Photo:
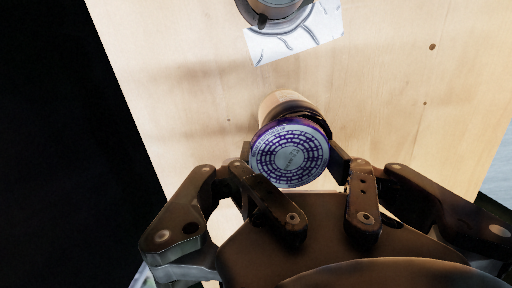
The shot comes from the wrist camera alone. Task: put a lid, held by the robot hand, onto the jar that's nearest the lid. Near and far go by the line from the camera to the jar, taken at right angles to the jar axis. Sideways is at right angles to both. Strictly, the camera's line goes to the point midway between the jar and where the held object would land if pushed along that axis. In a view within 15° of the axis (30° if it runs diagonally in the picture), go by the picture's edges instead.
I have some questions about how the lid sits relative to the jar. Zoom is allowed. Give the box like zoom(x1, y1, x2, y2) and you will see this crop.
zoom(180, 80, 360, 260)
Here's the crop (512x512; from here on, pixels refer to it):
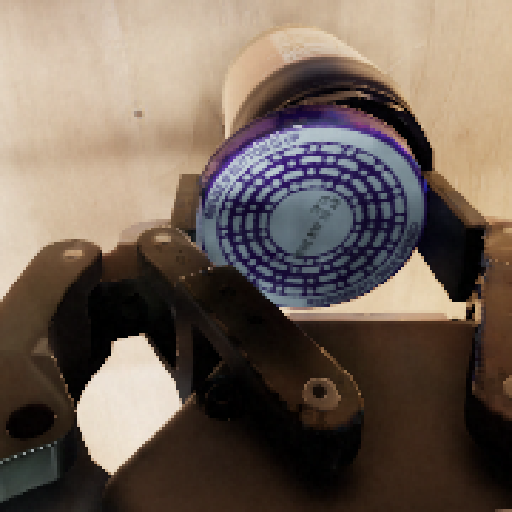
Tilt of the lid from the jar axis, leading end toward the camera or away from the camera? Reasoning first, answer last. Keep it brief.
If it were straight, the lid would be seen about 29° from end-on
It's seen about 36° from end-on
Its back end leans 36 - 29 = 7° away from the camera, so its leading end points toward the camera
Answer: Toward
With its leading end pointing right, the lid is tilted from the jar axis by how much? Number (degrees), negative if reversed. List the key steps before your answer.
Leading end at (306, 207)
10 mm back along its center line: (311, 227)
If it were straight, that would be at (312, 223)
The difference has a component of 2.2 px left
At about 3.59 px/mm, that's 2.2 / 3.59 = 0.6 mm
Its back end leans asin(0.6 / 10) = 3° that way, so its leading end points right
Answer: 3
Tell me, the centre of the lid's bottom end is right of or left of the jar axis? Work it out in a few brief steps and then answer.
Leading end at (306, 207), jar at (341, 188)
Gap along the axis ≈ 11.7 mm
Pushed straight on, it lands at (300, 191)
Its miss has a component of 38.8 px left
Scale that way ≈ 3.19 px/mm
Offset = 38.8 / 3.19 = 12.2 mm
Answer: Left
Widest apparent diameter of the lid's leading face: 229 px
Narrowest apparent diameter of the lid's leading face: 185 px
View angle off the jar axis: 28°
